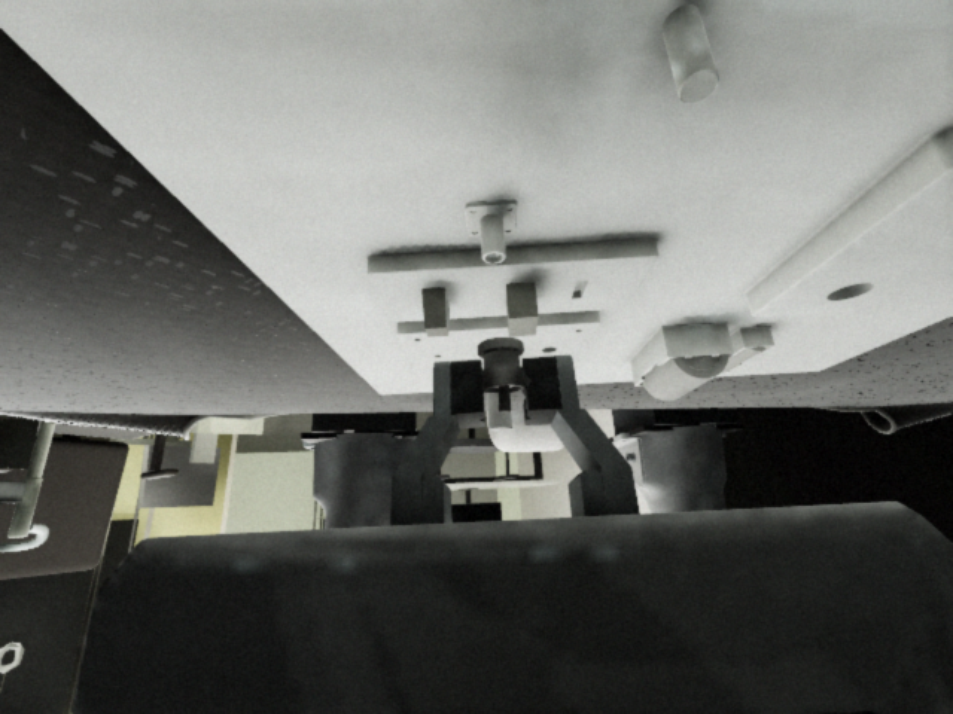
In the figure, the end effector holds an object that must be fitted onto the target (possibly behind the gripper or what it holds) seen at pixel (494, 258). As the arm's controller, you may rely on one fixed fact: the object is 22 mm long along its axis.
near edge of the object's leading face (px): [499, 336]
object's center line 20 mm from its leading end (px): [504, 405]
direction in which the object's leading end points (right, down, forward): [-0.05, -0.96, 0.29]
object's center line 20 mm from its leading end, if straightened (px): [504, 405]
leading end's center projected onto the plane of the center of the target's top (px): [494, 257]

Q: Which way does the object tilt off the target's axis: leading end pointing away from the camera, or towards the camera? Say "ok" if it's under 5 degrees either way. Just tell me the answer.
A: ok
